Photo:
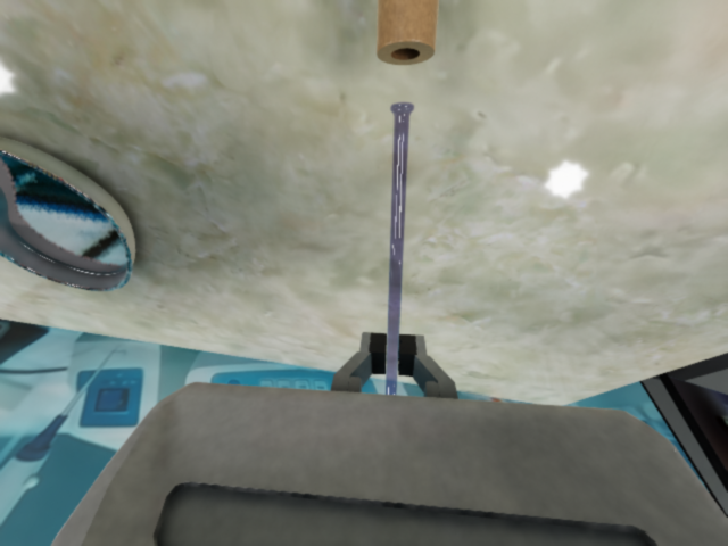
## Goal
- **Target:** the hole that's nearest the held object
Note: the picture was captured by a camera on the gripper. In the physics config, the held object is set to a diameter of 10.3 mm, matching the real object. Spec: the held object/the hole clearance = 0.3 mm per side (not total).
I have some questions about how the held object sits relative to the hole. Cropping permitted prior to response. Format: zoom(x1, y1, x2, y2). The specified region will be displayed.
zoom(290, 0, 500, 210)
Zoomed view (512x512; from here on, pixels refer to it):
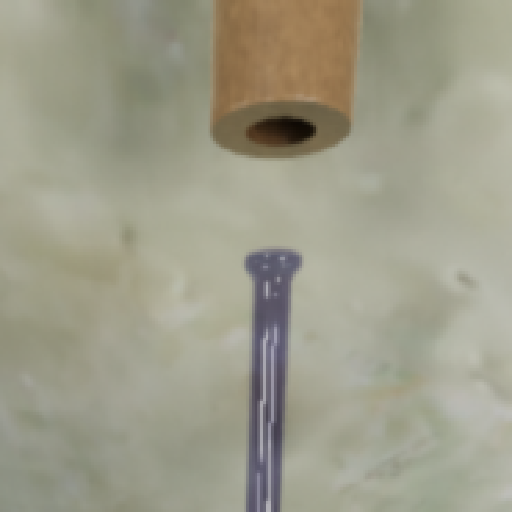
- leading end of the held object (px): (273, 251)
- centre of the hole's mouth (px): (280, 132)
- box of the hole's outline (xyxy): [245, 117, 315, 146]
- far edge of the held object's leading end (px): (273, 257)
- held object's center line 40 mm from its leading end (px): (264, 489)
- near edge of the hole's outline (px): (281, 117)
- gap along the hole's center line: 15 mm
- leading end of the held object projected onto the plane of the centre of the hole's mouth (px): (278, 143)
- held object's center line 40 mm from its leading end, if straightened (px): (261, 490)
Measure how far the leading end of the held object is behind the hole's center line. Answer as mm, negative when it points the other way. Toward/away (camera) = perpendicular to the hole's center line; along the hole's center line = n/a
5
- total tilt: 1°
